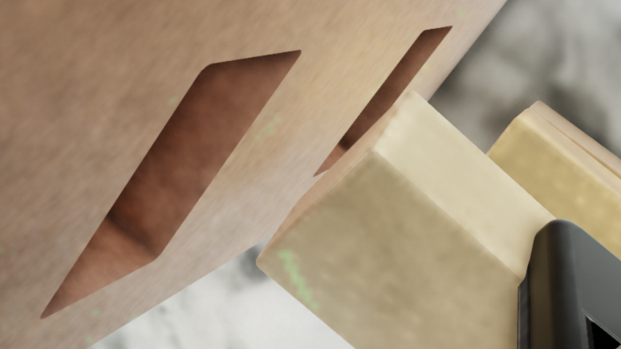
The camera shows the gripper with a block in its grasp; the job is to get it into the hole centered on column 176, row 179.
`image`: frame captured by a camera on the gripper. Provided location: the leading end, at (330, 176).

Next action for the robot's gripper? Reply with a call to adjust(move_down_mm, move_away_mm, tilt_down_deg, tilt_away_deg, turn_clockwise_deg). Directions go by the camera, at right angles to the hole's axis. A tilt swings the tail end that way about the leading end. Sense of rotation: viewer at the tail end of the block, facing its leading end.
adjust(10.9, -21.3, 1, -14, 15)
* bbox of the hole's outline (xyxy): [35, 48, 304, 322]
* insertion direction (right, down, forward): [-0.75, -0.65, 0.12]
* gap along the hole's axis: 7 mm
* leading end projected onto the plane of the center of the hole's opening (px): (284, 136)
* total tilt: 14°
